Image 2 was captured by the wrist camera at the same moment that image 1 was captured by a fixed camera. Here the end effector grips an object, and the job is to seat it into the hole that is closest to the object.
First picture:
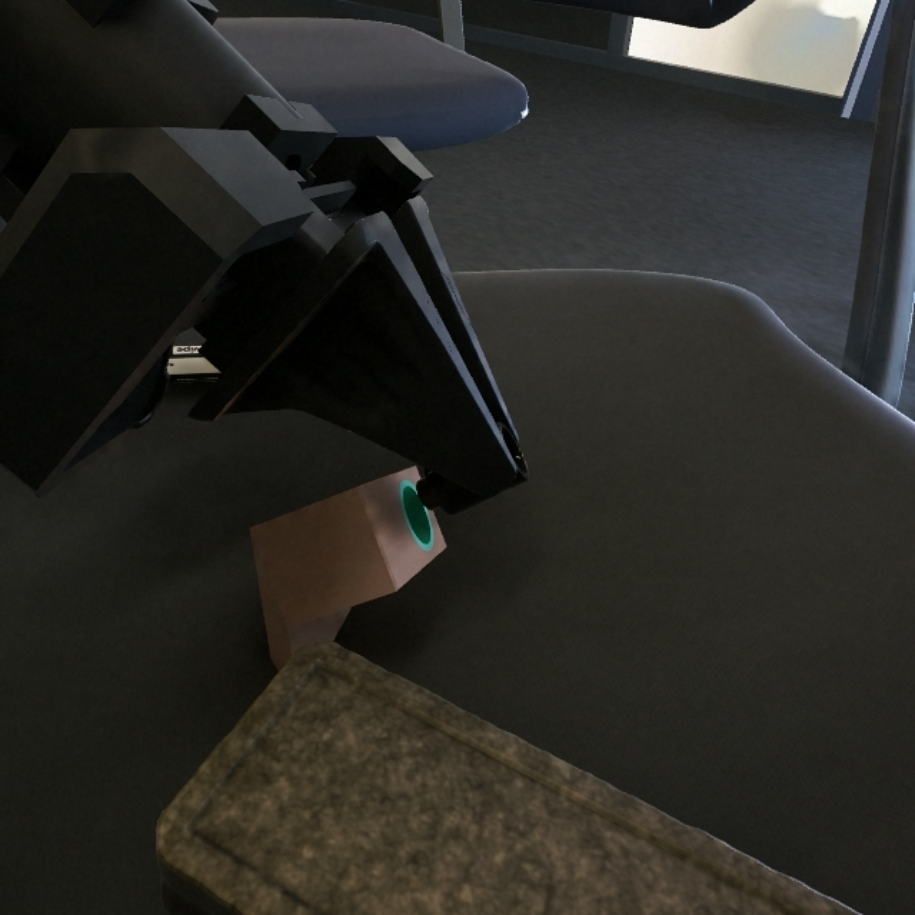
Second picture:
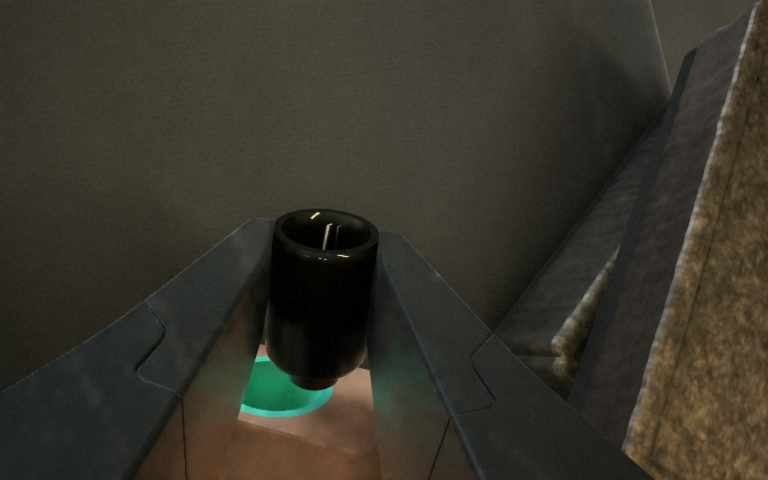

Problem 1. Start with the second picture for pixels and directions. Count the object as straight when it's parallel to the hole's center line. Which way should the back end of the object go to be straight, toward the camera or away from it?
Away from the camera, by 6°.
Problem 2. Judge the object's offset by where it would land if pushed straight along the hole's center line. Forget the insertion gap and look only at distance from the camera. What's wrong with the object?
Too close to the camera.
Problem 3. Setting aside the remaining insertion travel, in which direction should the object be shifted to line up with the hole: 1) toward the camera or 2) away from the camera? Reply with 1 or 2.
2
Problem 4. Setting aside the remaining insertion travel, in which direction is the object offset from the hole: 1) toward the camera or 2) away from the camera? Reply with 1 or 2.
1
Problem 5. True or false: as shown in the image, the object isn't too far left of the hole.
True
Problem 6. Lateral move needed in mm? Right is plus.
-6.9 mm
